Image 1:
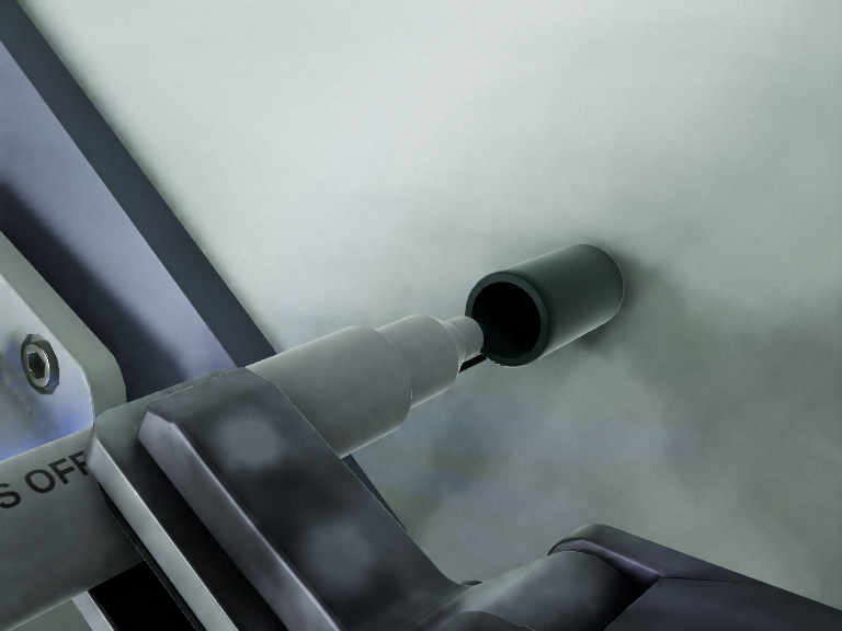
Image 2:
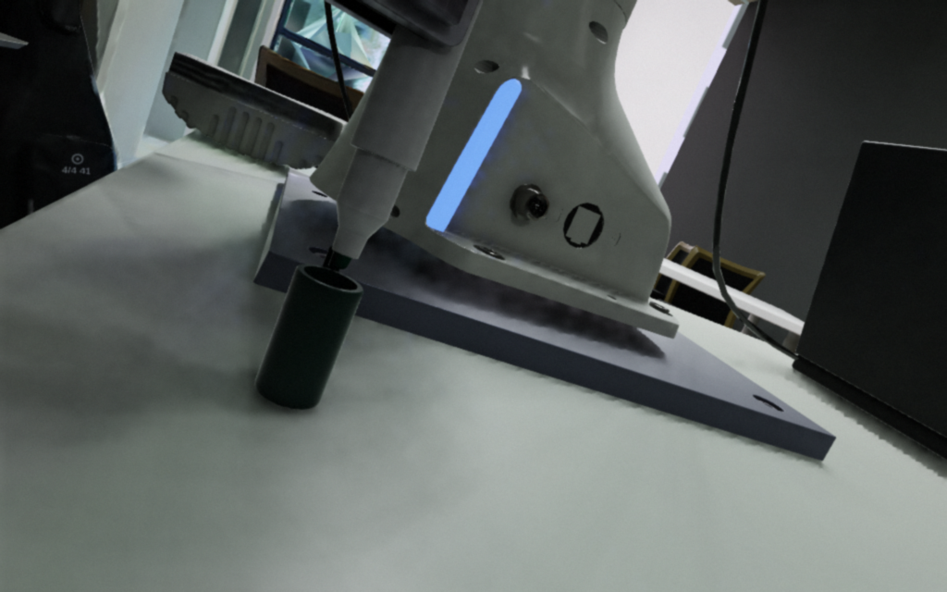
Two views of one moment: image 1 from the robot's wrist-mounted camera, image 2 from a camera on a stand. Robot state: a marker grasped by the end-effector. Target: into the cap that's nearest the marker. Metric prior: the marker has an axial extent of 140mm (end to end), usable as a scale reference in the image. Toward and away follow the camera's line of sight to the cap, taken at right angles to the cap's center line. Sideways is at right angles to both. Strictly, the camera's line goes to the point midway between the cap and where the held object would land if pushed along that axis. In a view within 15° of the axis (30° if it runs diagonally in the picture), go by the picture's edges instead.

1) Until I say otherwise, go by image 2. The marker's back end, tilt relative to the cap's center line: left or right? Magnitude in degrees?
right, 1°
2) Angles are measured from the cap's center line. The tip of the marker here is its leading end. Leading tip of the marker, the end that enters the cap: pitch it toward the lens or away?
Away
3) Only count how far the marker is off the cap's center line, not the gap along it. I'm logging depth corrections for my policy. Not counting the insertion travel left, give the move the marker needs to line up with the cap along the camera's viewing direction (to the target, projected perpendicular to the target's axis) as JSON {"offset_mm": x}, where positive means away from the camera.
{"offset_mm": -4.0}
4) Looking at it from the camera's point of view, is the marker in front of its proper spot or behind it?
behind
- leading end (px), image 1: (481, 329)
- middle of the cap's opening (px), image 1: (505, 320)
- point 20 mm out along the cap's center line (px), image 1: (442, 348)
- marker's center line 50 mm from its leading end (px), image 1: (271, 423)
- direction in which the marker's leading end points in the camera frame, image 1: [0.63, -0.25, 0.74]
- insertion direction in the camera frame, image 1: [0.57, -0.22, 0.79]
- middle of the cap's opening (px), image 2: (330, 278)
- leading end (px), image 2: (339, 268)
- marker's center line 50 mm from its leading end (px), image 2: (413, 81)
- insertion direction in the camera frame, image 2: [-0.39, 0.90, 0.19]
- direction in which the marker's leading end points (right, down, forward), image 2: [-0.39, 0.91, 0.12]
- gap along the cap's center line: 2.2 mm
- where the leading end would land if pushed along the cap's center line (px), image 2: (336, 276)
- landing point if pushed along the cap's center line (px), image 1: (487, 326)
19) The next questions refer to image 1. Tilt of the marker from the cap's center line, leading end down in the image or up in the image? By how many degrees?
0°
